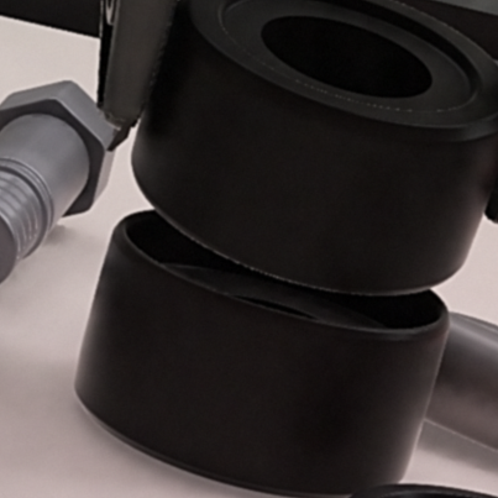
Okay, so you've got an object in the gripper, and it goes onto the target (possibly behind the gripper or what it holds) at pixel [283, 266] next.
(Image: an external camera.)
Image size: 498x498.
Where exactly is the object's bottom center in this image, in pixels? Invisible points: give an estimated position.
[298, 207]
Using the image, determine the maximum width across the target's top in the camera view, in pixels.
343 px
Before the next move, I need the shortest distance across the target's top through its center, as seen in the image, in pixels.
87 px
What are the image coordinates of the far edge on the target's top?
[295, 227]
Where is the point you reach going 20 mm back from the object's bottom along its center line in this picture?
[342, 68]
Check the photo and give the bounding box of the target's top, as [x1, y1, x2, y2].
[118, 206, 450, 332]
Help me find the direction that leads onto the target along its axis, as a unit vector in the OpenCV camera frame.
[-0.26, 0.95, 0.19]
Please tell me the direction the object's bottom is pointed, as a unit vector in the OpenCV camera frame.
[-0.28, 0.88, 0.38]
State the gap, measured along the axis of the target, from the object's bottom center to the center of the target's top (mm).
8.0 mm
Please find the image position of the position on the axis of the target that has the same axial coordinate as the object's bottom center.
[300, 208]
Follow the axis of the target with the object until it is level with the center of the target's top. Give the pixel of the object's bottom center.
[281, 266]
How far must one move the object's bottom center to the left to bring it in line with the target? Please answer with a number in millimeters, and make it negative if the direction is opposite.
-0.3
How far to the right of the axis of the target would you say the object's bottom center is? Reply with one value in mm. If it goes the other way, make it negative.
-0.3
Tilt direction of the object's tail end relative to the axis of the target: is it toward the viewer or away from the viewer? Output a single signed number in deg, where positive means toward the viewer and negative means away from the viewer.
10.9
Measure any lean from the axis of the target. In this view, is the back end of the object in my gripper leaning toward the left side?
No
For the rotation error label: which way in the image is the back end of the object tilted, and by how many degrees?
Right, 2.0°
